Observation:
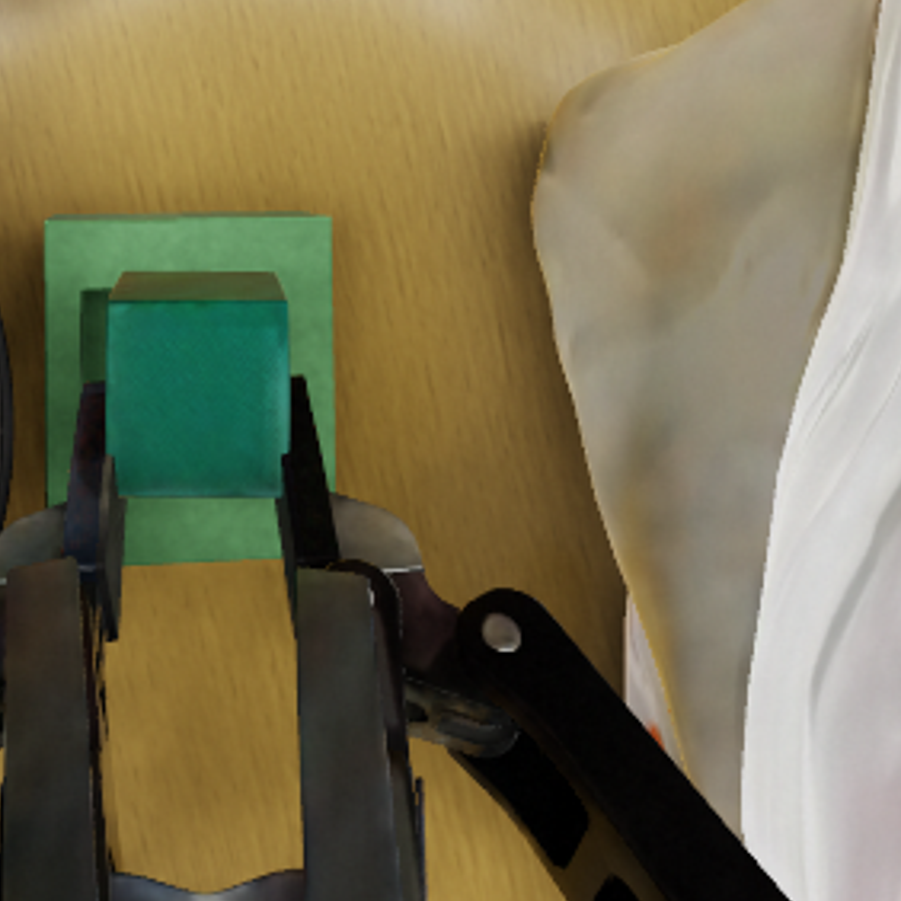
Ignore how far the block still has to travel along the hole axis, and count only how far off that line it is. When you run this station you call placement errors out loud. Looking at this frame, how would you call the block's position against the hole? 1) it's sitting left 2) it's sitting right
2
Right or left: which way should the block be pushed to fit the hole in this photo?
It should be pushed to the left.
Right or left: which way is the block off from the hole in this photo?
It's off to the right.
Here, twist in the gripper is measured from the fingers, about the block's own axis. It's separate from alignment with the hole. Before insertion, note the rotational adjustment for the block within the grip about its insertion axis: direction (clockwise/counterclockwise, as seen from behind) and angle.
Counterclockwise, 3°
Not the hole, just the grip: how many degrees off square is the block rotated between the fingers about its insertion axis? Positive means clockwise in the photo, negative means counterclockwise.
3°
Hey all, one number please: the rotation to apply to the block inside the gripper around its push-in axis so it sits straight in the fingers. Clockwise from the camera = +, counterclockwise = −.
-3°
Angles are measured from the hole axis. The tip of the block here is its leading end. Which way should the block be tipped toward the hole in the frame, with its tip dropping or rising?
dropping
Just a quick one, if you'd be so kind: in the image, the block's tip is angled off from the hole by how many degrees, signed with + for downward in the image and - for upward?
-6°
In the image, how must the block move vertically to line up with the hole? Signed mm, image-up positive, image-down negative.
-7.9 mm
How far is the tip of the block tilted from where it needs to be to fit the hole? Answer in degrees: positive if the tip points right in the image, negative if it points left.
+7°
